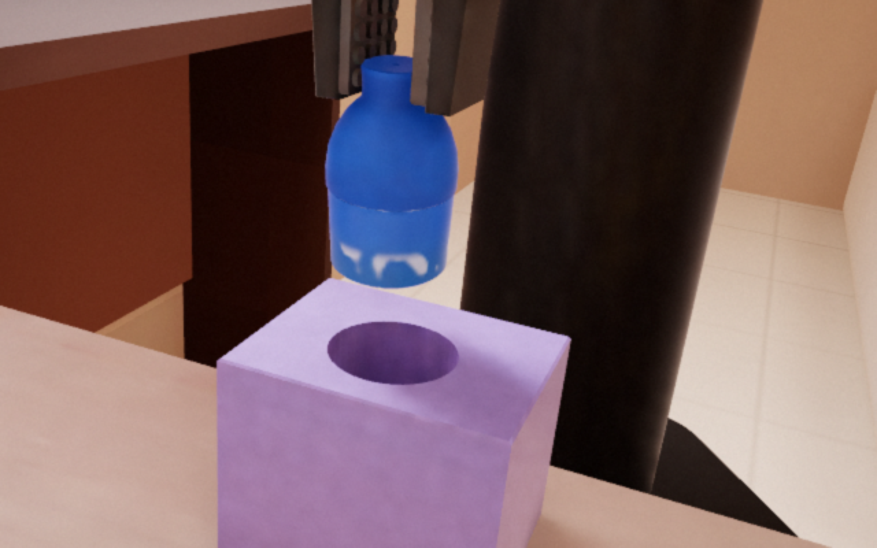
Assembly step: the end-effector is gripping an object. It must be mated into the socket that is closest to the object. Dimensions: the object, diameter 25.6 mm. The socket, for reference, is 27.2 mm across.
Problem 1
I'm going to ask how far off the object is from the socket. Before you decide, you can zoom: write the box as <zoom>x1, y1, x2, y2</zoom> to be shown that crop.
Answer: <zoom>130, 0, 610, 480</zoom>
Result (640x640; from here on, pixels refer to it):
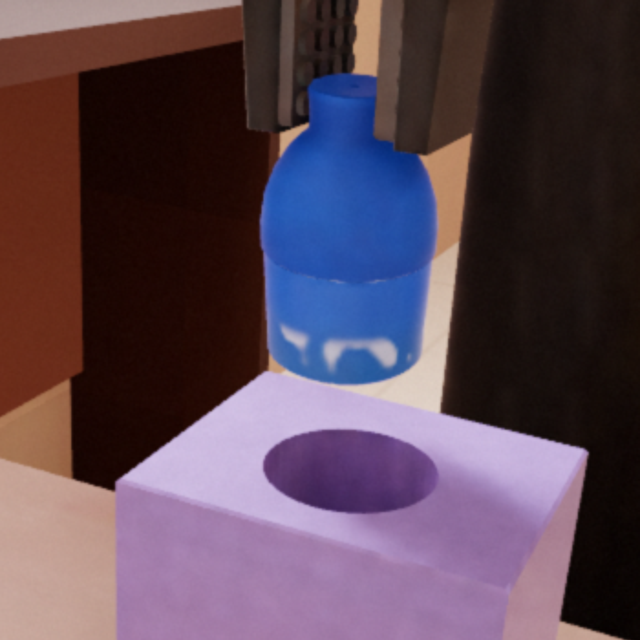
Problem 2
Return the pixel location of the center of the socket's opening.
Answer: x=351, y=468
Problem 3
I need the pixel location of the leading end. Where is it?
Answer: x=345, y=350
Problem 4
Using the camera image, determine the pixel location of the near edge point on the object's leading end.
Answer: x=341, y=388
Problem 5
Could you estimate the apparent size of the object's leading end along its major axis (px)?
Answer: 154 px
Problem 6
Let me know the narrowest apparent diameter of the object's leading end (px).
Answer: 72 px
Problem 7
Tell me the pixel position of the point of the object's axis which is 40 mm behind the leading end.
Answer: x=354, y=92
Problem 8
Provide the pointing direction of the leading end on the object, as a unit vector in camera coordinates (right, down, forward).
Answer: [-0.06, 0.88, 0.48]
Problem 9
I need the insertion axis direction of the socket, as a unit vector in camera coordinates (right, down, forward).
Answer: [-0.09, 0.92, 0.39]
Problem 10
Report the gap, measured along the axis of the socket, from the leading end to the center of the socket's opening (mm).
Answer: 17.6 mm
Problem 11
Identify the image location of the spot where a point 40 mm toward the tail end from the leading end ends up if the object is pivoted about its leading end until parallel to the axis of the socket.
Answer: x=365, y=86
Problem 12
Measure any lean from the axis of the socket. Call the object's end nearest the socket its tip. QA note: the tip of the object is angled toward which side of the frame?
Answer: Right
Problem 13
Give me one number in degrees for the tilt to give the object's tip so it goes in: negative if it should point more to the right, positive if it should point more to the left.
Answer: +2°
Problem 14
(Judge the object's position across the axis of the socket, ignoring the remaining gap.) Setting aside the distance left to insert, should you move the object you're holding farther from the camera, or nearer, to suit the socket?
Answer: Nearer
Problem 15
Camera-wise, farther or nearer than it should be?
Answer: Farther
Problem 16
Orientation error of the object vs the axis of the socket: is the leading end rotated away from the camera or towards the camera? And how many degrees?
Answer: Away, 5°
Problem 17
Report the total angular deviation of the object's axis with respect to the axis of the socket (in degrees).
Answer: 6°
